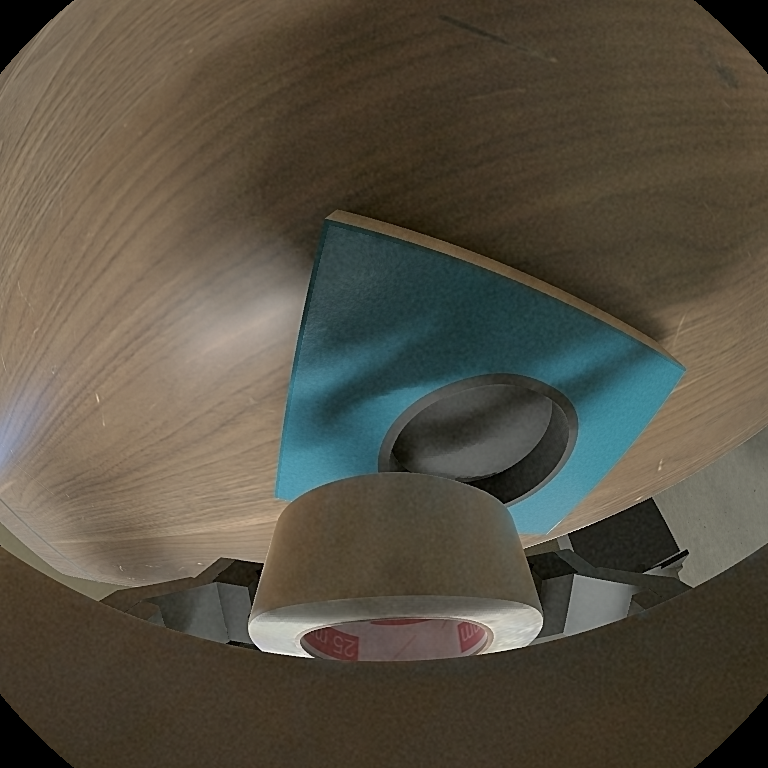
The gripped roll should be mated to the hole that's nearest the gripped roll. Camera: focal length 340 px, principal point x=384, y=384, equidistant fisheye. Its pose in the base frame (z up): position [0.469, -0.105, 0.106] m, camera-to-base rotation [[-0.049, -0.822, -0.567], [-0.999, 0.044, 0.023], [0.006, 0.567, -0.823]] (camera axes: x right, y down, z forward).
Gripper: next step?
Swing the gripped roll's back end 7 deg farther from the camera, pivoting on its leading end. Move the gripped roll 32 mm right and 10 mm farther from the camera. Then guide it straight in.

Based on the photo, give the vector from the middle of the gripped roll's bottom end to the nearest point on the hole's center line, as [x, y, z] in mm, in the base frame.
[-4.7, -33.2, 0.0]

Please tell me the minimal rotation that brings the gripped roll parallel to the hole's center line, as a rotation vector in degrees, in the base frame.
[0, -7, 0]

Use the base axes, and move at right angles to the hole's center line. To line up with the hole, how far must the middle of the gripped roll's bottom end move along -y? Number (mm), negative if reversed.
+33

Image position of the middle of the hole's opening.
x=482, y=461

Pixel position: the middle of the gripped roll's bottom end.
x=394, y=558

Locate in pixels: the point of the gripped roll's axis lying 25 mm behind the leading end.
x=396, y=641

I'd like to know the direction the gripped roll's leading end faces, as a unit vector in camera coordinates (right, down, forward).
[0.00, -0.46, 0.89]

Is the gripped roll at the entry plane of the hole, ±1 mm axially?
no

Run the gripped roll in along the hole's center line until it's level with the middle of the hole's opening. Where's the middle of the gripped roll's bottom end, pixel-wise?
x=391, y=458

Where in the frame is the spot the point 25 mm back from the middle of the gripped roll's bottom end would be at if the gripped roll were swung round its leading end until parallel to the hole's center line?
x=396, y=644
